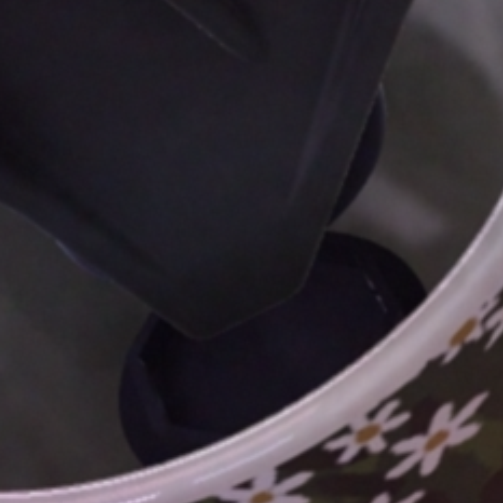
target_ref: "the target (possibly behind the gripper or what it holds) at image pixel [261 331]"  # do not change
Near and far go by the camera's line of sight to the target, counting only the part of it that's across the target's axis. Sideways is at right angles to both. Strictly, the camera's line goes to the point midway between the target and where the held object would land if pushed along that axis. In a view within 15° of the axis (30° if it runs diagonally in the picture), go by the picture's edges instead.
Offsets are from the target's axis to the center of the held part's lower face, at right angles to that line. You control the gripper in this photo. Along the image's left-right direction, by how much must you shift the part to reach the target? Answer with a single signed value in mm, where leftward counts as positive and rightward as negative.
+4.7 mm

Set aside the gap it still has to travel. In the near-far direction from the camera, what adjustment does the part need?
Move it nearer the camera.

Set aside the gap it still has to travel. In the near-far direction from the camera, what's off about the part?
It's too far from the camera.
